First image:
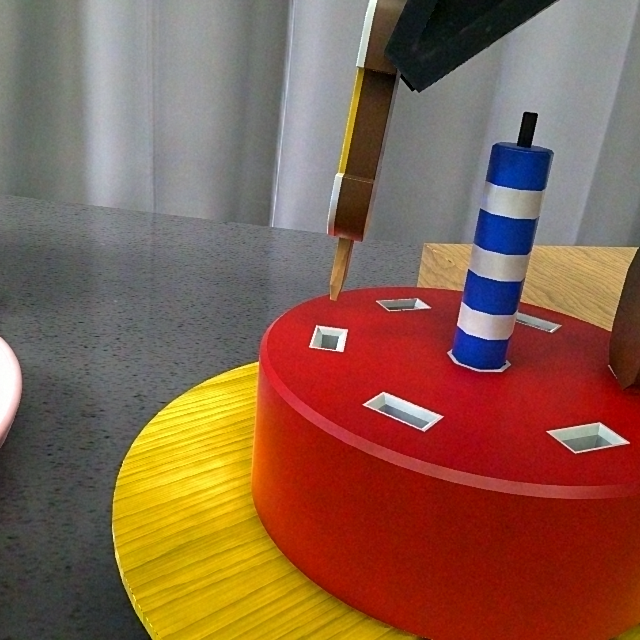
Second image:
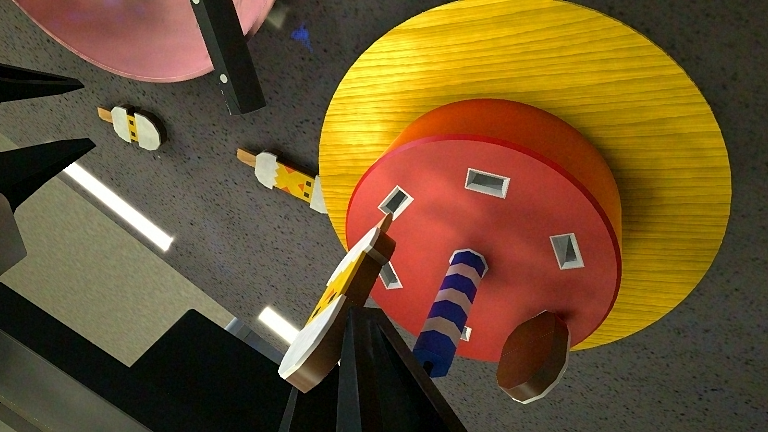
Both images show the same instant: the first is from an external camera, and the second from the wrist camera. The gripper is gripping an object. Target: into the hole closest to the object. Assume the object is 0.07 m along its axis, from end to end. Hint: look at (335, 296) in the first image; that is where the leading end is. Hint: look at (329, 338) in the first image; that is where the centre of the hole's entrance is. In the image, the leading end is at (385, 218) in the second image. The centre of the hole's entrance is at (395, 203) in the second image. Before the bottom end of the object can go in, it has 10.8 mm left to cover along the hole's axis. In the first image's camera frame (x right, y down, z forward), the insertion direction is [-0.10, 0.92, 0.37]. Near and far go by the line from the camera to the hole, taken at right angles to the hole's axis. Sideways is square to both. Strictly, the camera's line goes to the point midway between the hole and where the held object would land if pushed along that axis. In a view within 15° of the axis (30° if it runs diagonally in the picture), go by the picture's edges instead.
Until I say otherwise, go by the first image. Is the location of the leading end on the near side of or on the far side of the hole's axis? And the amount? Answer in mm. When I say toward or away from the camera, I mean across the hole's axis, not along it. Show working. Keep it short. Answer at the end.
The first image: leading end at (335, 296), hole at (329, 338)
The second image: leading end at (385, 218), hole at (395, 203)
Let g be the gap along the axis, d the offset away from the first image's camera, and s the offset to the right in the first image
s ≈ 0.3 mm
In the first image it looks 10.0 mm out along the axis: 0.92 g + 0.39 d = 10.0
In the second image it looks 6.4 mm out along the axis: 0.61 g - 0.79 d + 0.03 s = 6.4
Solving: g = 10.8 mm, d = 0.2 mm
Answer: far side, 0.2 mm
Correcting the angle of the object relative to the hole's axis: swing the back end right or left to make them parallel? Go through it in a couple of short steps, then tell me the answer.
Leading end at (335, 296)
50 mm back along its center line: (379, 75)
If it were straight, that would be at (360, 72)
The difference has a component of 19.5 px right
At about 4.77 px/mm, that's 19.5 / 4.77 = 4.1 mm
Its back end leans asin(4.1 / 50) = 5° that way, so its leading end points left
Answer: left
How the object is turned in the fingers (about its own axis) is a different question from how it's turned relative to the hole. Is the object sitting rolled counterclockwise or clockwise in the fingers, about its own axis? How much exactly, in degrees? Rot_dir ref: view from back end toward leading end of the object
counterclockwise, 1 deg
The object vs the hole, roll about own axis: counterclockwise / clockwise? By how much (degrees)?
clockwise, 2 deg
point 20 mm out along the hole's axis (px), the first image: (338, 259)
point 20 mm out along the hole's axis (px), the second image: (374, 232)
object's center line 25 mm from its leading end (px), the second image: (361, 263)
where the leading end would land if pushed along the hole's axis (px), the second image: (396, 203)
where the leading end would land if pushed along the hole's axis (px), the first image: (330, 337)
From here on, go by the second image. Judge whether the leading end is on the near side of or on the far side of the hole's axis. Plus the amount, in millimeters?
near side, 0.2 mm
